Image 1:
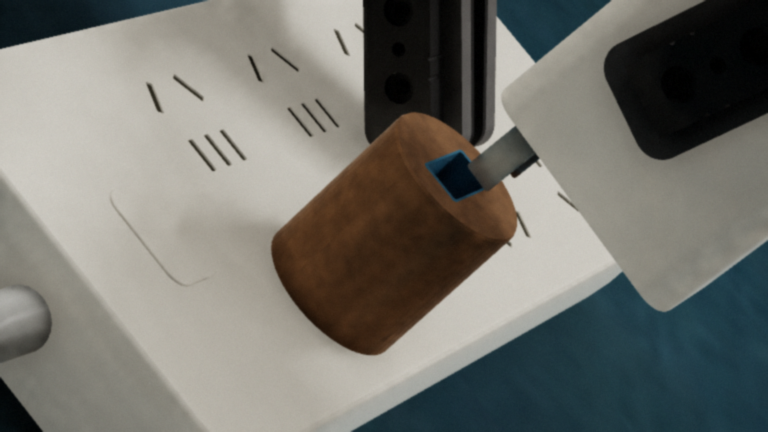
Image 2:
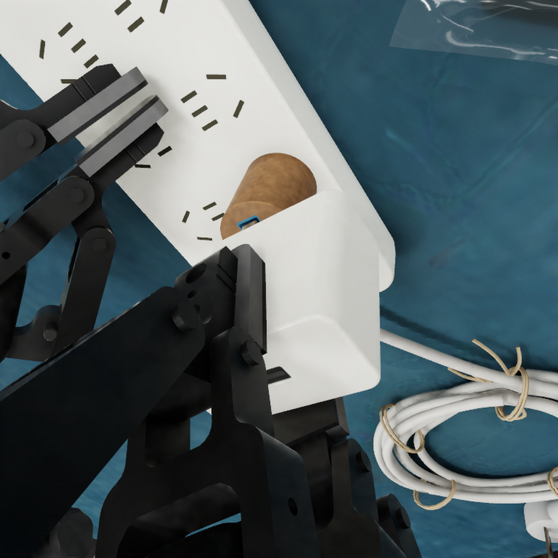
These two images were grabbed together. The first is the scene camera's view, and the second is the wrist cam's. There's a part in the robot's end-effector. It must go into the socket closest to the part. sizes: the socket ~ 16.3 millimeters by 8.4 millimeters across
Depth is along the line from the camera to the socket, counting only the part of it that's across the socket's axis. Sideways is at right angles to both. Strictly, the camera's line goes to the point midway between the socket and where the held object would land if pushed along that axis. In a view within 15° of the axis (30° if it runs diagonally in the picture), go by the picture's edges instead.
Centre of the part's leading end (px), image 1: (490, 172)
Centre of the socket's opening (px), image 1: (458, 175)
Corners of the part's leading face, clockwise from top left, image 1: (465, 165), (496, 151), (516, 178), (485, 193)
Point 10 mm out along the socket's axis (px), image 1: (494, 142)
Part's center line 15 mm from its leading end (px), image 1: (547, 126)
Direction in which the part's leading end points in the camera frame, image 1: [-0.68, 0.56, 0.47]
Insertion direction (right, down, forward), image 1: [-0.67, 0.61, 0.42]
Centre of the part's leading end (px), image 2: (260, 237)
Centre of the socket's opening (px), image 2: (260, 237)
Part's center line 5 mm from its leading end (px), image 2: (258, 245)
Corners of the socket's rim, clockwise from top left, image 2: (238, 225), (256, 216), (281, 249), (263, 256)
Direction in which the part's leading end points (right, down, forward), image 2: [0.14, -0.68, 0.72]
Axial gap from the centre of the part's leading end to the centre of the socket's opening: 4.6 mm
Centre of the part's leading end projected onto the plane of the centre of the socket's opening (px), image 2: (263, 229)
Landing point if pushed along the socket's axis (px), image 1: (474, 187)
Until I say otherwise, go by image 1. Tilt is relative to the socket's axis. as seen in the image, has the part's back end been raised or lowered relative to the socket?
it's been lowered.
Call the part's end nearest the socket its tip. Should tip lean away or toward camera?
toward
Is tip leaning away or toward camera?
away
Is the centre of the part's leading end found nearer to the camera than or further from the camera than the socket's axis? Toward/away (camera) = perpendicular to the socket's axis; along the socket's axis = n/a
Further
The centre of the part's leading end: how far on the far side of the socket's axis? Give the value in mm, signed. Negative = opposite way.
1.9
